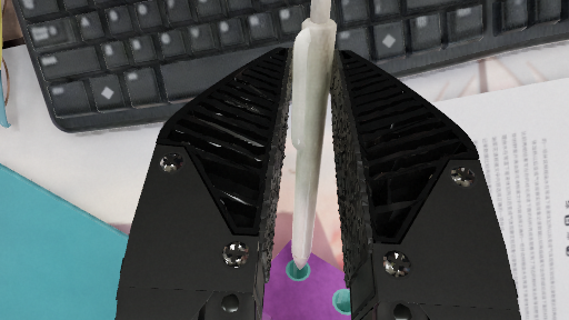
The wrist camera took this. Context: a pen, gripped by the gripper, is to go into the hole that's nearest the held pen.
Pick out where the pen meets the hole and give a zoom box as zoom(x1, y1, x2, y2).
zoom(230, 200, 350, 320)
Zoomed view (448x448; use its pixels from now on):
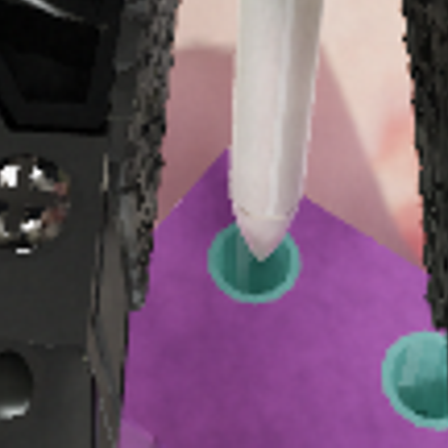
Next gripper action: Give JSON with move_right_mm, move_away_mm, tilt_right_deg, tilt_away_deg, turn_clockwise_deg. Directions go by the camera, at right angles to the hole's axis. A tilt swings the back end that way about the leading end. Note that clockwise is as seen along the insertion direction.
{"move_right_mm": -1.0, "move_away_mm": 4.1, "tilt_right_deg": -1, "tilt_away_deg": -1, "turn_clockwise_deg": 0}
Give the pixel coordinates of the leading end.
(260, 256)
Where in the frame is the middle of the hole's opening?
(254, 260)
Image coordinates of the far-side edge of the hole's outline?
(256, 226)
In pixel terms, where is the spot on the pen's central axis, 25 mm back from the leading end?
(268, 156)
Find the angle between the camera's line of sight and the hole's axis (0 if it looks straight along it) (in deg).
30
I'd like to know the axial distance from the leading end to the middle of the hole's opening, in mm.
8.4
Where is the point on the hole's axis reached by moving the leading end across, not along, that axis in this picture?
(255, 230)
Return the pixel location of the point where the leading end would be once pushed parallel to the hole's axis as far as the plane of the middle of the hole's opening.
(259, 284)
